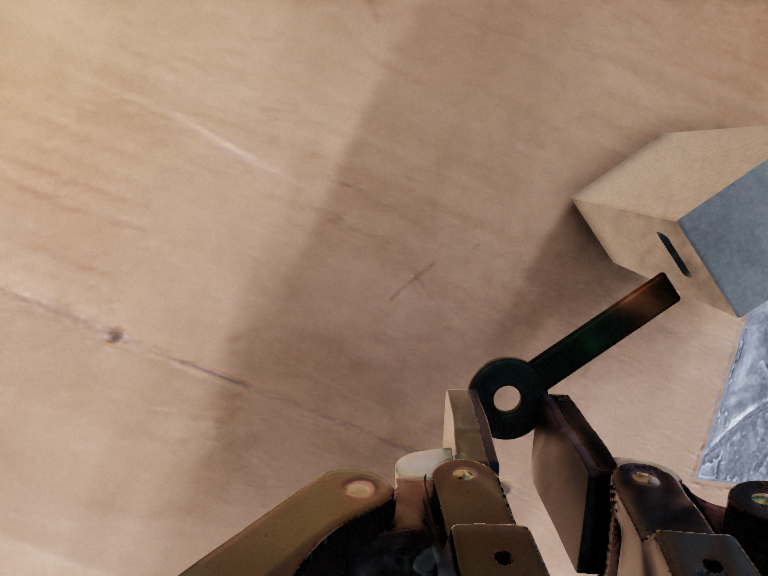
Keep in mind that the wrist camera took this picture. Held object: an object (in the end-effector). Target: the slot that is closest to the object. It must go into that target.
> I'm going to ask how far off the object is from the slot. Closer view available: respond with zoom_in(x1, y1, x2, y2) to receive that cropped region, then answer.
zoom_in(550, 180, 730, 360)
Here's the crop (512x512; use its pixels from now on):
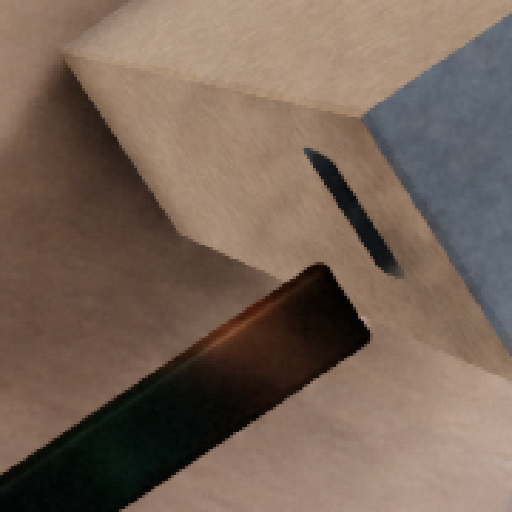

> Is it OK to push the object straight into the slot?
No. Shift the object 5.3 mm up in the image and 2.7 mm toward the camera. Then push it straight in.

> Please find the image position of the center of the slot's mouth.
[354, 213]

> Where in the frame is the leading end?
[350, 298]

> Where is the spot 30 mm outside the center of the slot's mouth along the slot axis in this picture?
[32, 430]

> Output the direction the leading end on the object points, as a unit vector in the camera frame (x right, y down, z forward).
[0.80, -0.58, -0.11]

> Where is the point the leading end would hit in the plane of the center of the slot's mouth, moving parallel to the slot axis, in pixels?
[389, 272]
